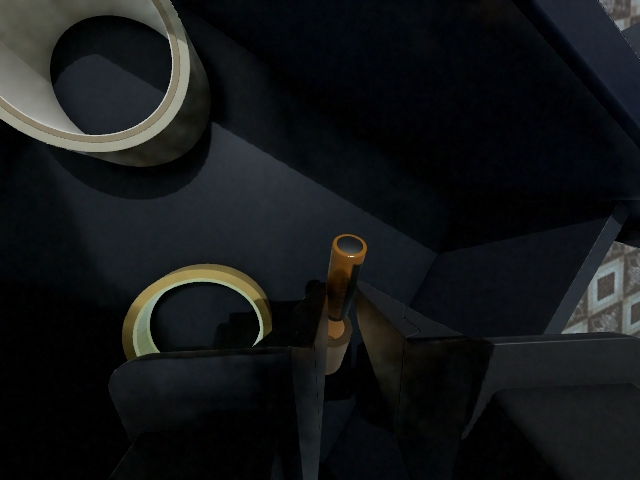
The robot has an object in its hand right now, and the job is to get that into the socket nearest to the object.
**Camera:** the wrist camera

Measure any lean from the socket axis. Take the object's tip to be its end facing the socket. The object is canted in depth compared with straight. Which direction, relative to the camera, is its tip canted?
Toward the camera
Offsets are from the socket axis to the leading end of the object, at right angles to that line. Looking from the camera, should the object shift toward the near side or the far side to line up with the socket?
Near side
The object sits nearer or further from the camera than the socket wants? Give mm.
Further, 1.8 mm.
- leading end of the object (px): [335, 311]
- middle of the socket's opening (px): [331, 326]
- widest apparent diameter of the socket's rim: 26 px
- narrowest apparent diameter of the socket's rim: 24 px
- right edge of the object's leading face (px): [347, 314]
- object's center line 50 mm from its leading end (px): [349, 245]
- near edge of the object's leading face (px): [332, 322]
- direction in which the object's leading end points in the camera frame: [-0.07, 0.76, 0.65]
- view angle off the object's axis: 32°
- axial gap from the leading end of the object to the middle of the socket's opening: 14.4 mm
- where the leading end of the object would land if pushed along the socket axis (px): [332, 323]
